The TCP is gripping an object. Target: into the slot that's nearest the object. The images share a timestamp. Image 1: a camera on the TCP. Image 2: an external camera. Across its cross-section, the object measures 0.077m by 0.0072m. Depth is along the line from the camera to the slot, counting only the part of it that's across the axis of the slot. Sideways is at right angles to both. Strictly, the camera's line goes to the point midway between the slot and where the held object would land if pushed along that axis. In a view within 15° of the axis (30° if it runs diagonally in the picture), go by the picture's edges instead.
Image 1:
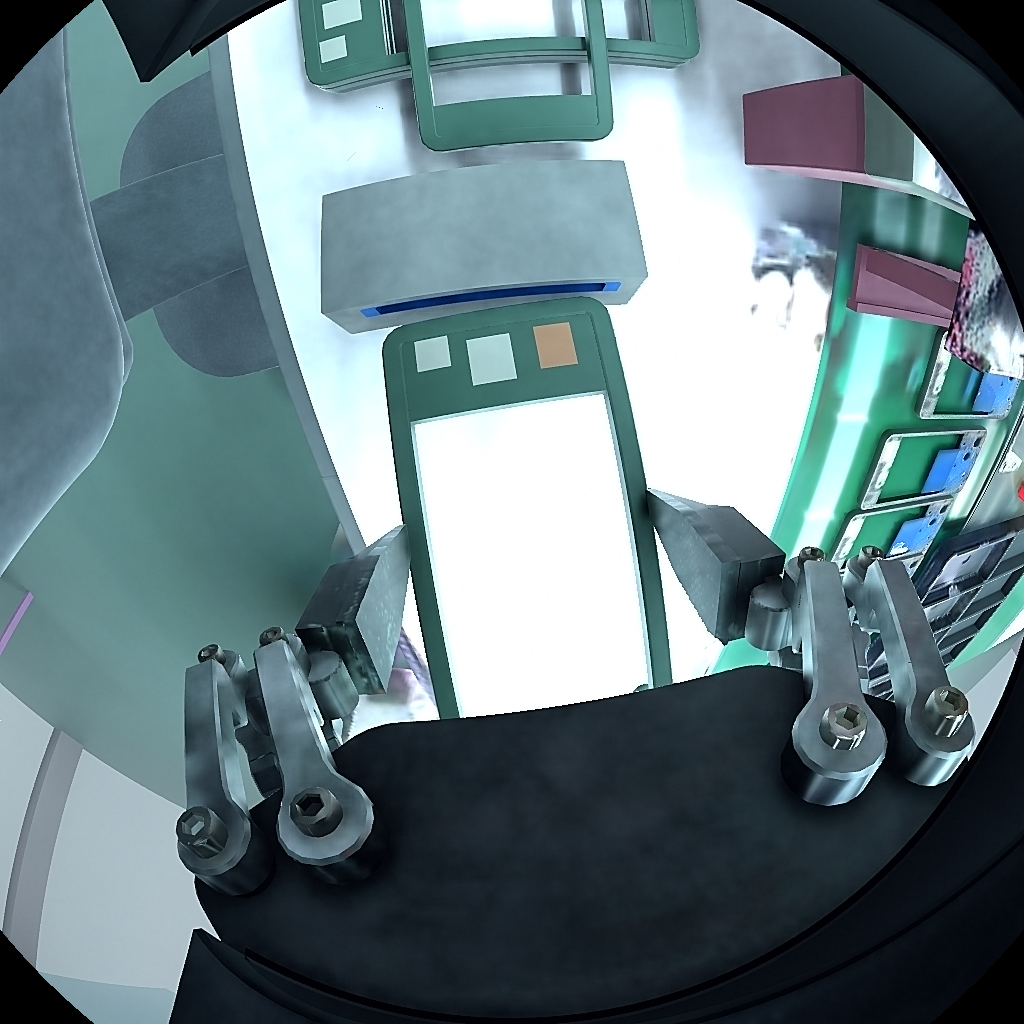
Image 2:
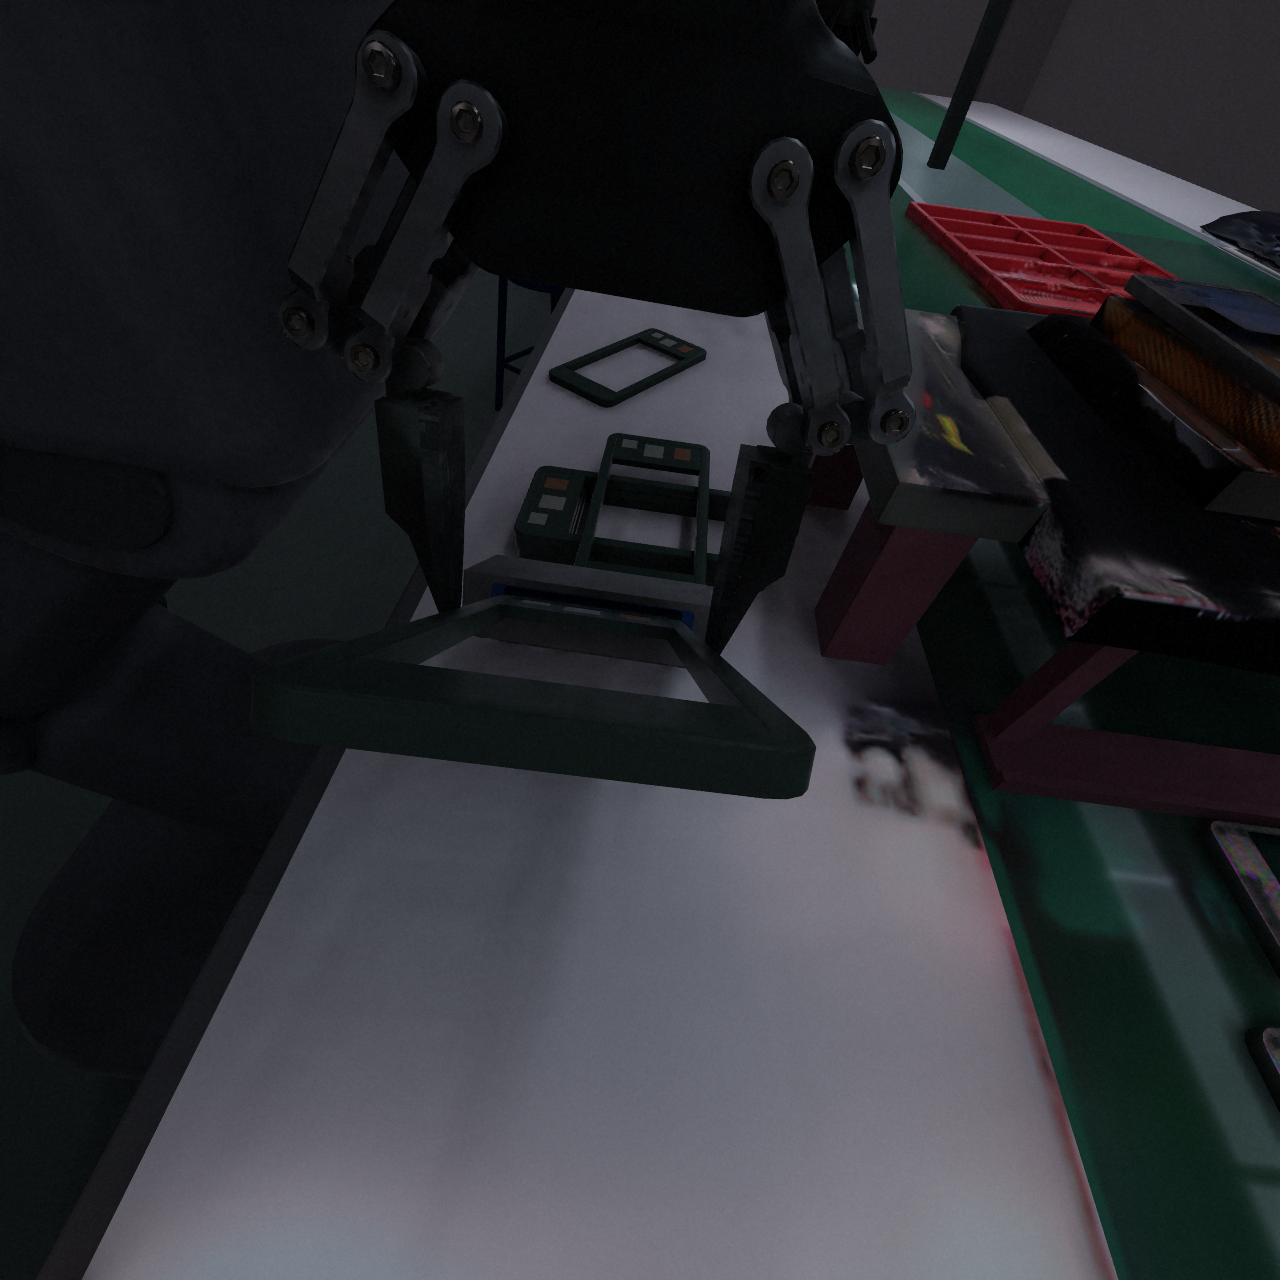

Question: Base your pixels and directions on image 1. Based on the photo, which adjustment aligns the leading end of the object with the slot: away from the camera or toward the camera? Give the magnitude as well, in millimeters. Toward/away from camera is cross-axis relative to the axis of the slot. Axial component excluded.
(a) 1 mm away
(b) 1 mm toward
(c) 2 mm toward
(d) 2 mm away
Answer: c

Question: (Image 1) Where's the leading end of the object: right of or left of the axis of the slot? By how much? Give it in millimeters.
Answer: 0 mm

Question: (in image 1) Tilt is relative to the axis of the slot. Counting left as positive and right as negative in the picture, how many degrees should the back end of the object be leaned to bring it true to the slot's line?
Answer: 4°

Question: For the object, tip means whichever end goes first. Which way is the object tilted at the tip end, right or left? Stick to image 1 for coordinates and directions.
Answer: Left

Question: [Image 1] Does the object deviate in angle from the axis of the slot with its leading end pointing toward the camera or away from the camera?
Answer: Away

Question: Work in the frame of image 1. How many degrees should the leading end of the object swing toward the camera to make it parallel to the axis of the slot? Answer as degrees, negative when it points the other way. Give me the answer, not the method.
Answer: 9
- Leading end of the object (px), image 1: (492, 311)
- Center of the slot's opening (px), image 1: (490, 294)
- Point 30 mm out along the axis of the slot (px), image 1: (498, 379)
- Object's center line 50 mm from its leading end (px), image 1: (516, 453)
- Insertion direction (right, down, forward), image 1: [-0.10, -0.99, -0.12]
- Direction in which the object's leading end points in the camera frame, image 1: [-0.16, -0.99, 0.04]
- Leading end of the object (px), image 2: (590, 615)
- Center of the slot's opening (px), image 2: (592, 607)
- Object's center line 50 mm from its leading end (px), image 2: (584, 629)
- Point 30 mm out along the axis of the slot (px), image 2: (582, 625)
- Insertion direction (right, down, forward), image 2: [0.04, -0.29, 0.96]
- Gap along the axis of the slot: 6 mm
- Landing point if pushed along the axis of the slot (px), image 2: (592, 612)
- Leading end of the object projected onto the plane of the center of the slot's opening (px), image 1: (491, 296)

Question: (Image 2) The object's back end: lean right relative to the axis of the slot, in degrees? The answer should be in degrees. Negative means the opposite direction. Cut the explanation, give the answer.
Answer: 0
